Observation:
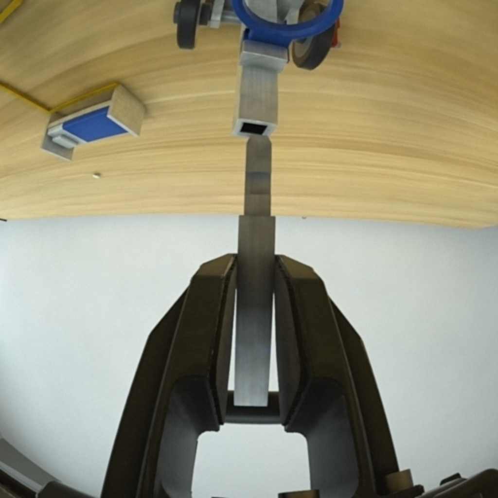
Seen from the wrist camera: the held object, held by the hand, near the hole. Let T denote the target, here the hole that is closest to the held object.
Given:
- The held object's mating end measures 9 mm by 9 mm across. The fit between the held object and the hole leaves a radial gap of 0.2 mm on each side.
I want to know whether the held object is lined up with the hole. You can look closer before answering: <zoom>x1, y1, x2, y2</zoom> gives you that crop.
<zoom>210, 80, 330, 200</zoom>
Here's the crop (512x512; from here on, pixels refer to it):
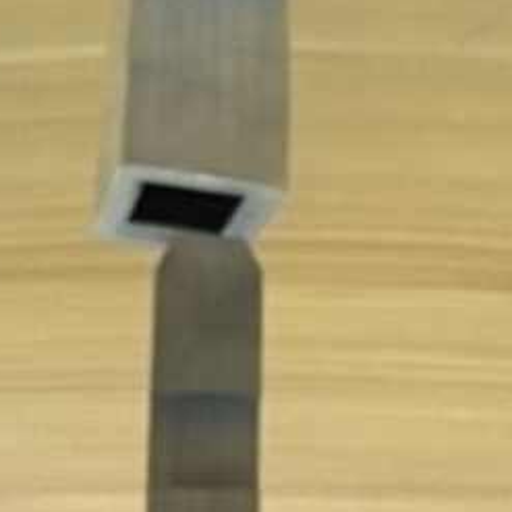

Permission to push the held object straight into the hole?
Not yet. Twist the held object 13° clockwise, as seen from its tail end. Move the held object 2 mm left and 3 mm to the far side. Then slide it straight in.
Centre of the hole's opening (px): (185, 216)
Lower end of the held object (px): (207, 249)
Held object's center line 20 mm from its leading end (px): (202, 466)
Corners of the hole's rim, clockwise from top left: (141, 182), (255, 200), (224, 247), (119, 233)
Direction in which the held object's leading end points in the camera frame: [0.03, -1.00, 0.03]
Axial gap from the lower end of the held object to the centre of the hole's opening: 5 mm
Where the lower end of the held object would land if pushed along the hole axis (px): (209, 201)
